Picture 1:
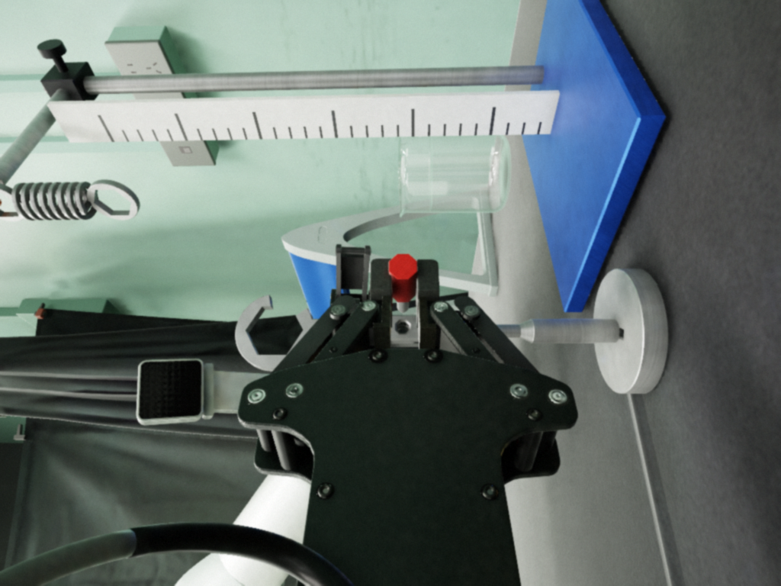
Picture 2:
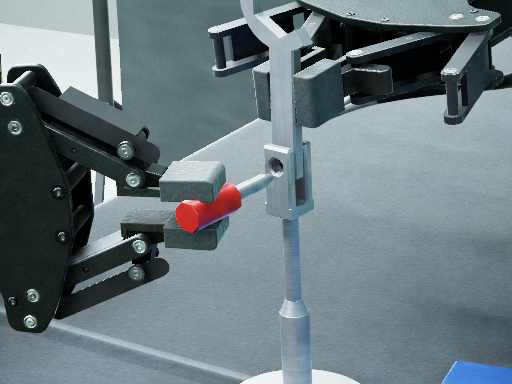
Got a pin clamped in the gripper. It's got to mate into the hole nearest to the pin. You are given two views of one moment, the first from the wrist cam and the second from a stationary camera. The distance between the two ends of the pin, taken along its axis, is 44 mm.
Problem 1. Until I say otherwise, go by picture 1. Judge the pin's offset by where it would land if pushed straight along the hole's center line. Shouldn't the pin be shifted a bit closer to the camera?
Yes
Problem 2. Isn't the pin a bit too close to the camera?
No
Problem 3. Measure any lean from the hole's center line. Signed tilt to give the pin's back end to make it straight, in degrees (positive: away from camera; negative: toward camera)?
-2.5°
